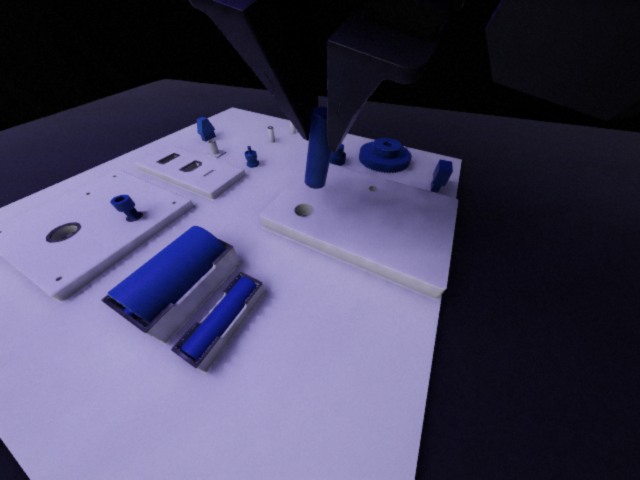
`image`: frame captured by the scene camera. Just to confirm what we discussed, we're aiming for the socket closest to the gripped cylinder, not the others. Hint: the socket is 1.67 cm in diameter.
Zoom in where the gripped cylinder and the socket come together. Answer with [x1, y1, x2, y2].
[240, 60, 430, 250]
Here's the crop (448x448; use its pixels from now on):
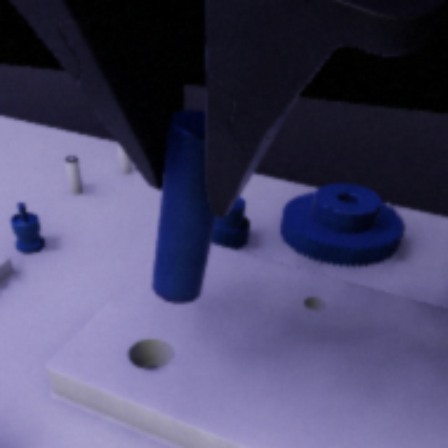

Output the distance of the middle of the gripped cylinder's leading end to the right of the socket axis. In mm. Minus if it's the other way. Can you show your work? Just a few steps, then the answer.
Leading end at (176, 288), socket at (151, 353)
Gap along the axis ≈ 28.4 mm
Pushed straight in, it lands at (176, 355)
Its miss has a component of 25.2 px right
Scale that way ≈ 2.72 px/mm
Offset = 25.2 / 2.72 = 9.3 mm
Final answer: 9.3

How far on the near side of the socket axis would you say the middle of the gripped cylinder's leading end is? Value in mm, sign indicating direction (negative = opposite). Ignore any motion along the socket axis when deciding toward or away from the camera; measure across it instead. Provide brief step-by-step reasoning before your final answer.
Leading end at (176, 288), socket at (151, 353)
Gap along the axis ≈ 28.4 mm
Pushed straight in, it lands at (176, 355)
Its miss has a component of 2.3 px to the near side
Scale that way ≈ 1.82 px/mm
Offset = 2.3 / 1.82 = 1.3 mm
Final answer: 1.3
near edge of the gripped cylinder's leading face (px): (177, 304)
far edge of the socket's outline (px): (151, 338)
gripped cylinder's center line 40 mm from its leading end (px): (196, 162)
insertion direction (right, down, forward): [-0.01, 0.65, 0.76]
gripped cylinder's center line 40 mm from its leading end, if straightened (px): (175, 157)
